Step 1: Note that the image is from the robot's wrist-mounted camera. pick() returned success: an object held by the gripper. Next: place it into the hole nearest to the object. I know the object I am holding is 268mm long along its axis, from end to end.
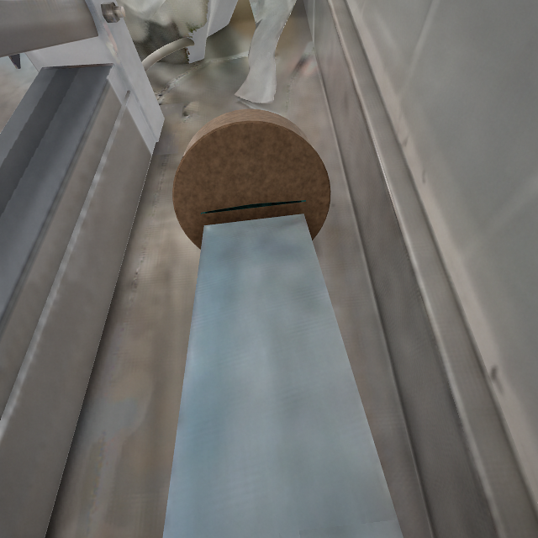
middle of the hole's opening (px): (253, 205)
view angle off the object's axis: 33 deg

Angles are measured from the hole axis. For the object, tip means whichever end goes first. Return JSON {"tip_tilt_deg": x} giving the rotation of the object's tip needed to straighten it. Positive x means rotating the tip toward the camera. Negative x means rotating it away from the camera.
{"tip_tilt_deg": -4}

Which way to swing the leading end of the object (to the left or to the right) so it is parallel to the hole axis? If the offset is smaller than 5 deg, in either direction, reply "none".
none

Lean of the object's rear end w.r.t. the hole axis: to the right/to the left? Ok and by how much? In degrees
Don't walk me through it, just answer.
0 deg
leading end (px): (254, 220)
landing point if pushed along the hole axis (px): (253, 209)
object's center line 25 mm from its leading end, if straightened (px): (256, 249)
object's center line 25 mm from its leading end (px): (256, 252)

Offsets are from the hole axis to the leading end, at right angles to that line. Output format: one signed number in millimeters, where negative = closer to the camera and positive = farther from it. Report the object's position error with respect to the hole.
1.9

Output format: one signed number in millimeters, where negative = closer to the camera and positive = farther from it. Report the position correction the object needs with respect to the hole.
-1.9
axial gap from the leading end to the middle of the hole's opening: 11.2 mm
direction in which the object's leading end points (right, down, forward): [-0.08, -0.68, 0.73]
